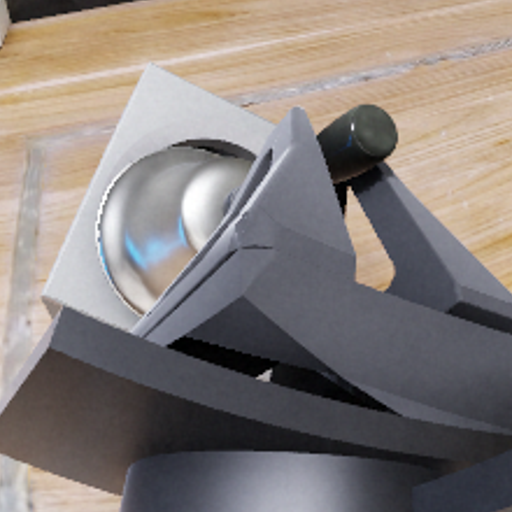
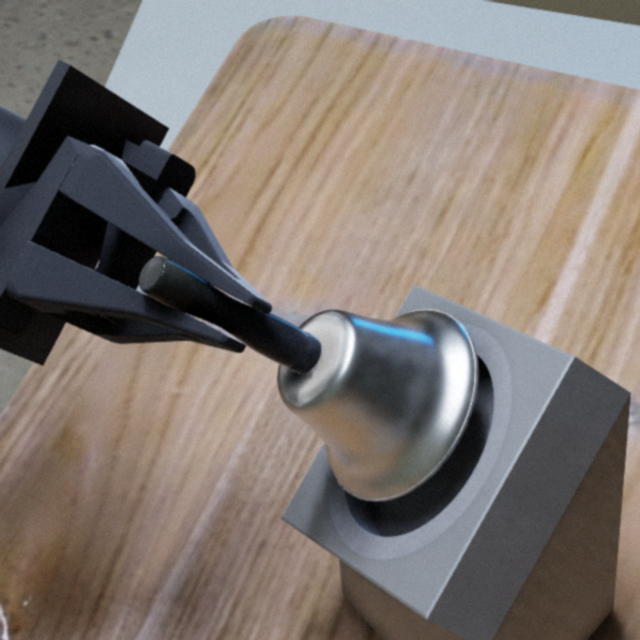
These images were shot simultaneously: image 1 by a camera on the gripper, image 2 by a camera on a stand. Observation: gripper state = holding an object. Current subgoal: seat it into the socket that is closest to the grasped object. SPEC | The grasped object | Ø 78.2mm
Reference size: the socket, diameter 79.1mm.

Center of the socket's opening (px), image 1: (213, 227)
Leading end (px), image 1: (191, 239)
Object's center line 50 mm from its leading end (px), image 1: (240, 211)
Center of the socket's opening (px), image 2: (417, 439)
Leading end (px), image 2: (402, 405)
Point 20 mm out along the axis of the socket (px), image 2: (379, 418)
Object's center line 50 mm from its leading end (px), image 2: (309, 356)
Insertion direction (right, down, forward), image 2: [0.66, 0.41, 0.63]
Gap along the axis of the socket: 6.7 mm
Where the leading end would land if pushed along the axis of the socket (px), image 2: (414, 412)
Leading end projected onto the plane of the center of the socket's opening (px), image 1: (187, 241)
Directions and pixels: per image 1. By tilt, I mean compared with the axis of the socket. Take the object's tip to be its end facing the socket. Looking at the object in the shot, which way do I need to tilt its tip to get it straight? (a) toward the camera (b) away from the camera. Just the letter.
b
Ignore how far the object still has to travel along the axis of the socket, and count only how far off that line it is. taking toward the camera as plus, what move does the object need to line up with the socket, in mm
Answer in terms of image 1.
-13.1 mm
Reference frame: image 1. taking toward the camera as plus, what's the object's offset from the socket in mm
+13.1 mm
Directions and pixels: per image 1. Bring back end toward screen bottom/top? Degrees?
Toward screen bottom, 2°
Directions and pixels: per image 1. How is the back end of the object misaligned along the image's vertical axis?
Tilted up
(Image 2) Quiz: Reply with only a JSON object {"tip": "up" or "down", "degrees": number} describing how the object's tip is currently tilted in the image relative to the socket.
{"tip": "up", "degrees": 2}
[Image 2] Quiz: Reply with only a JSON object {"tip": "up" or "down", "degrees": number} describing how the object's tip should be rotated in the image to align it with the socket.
{"tip": "down", "degrees": 2}
